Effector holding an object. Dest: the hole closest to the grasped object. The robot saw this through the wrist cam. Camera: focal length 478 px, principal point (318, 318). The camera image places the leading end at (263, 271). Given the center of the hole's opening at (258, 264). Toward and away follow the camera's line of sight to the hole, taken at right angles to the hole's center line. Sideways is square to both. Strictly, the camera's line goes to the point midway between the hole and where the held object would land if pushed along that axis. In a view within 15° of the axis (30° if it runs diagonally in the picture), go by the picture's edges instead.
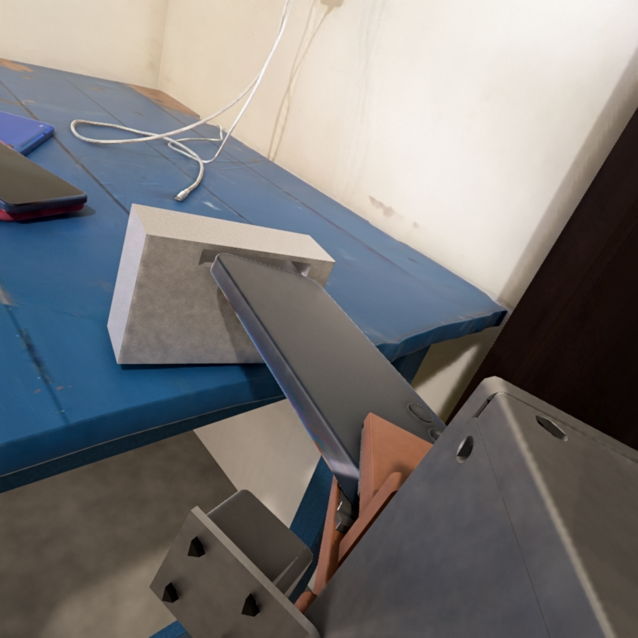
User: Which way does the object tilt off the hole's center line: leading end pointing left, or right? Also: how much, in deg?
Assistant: 0.0 degrees
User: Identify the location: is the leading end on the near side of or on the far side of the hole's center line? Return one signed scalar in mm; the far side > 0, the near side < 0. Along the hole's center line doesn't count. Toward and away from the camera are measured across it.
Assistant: -0.4
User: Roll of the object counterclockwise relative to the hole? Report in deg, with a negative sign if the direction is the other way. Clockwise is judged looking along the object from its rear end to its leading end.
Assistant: -8.2
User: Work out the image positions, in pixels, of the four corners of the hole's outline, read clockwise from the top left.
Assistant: (202, 248), (311, 263), (305, 278), (197, 265)
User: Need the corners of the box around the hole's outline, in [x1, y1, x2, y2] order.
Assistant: [197, 248, 311, 278]
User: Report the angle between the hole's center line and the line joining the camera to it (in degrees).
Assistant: 37.0 degrees
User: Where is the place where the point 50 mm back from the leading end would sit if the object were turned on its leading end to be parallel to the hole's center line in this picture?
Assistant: (299, 318)
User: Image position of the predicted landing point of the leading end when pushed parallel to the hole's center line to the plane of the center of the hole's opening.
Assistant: (258, 264)
